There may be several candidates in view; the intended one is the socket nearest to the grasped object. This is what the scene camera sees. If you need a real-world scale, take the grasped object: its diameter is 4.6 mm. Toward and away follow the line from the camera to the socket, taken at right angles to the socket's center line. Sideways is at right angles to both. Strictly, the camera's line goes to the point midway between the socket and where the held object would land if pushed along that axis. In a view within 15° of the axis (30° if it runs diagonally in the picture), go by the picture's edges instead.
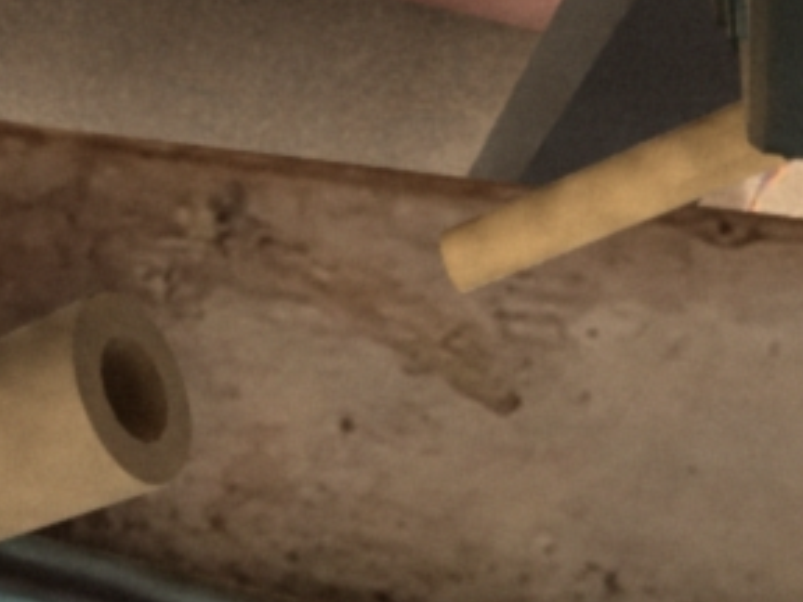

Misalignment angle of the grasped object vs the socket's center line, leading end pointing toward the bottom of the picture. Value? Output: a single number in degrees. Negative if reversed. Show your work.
Leading end at (453, 261)
10 mm back along its center line: (604, 198)
If it were straight, that would be at (605, 201)
The difference has a component of 3.0 px toward the top of the picture
At about 15.68 px/mm, that's 3.0 / 15.68 = 0.2 mm
Its rear end leans asin(0.2 / 10) = 1° that way, so its leading end points toward the bottom of the picture
Answer: 1
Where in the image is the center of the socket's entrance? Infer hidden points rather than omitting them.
(135, 388)
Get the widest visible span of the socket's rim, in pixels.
112
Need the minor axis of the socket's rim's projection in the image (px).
59
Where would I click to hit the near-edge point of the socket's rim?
(107, 400)
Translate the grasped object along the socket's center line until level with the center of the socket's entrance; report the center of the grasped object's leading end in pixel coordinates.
(135, 388)
